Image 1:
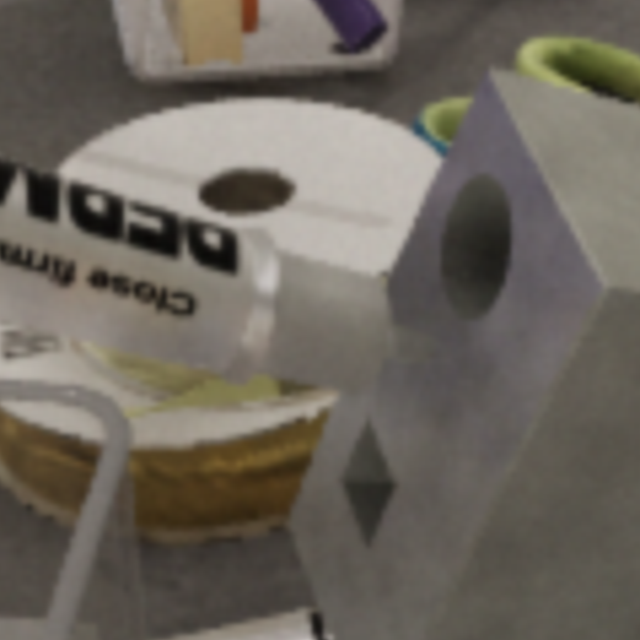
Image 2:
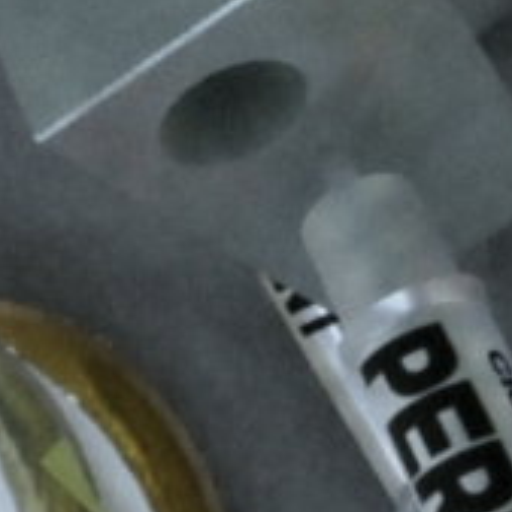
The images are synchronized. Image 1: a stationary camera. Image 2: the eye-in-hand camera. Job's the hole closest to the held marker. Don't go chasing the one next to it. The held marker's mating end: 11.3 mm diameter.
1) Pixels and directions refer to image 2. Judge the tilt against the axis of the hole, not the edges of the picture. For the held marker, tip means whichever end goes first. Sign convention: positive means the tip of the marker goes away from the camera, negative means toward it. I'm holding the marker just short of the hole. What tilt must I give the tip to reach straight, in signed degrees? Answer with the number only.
-5
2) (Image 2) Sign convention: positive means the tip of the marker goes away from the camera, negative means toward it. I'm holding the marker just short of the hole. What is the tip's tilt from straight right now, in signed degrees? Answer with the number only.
5
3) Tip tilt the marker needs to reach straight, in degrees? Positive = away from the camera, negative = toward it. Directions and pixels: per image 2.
-5°
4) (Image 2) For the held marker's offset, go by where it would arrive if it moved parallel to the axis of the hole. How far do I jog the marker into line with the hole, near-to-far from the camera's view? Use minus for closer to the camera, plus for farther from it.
-9.1 mm
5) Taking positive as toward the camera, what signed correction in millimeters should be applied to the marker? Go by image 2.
+9.1 mm
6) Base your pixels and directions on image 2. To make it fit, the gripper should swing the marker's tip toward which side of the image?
Left
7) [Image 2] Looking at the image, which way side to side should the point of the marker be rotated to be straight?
Left
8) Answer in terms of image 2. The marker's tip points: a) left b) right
b
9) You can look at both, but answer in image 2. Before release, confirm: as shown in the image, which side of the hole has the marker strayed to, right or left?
Right
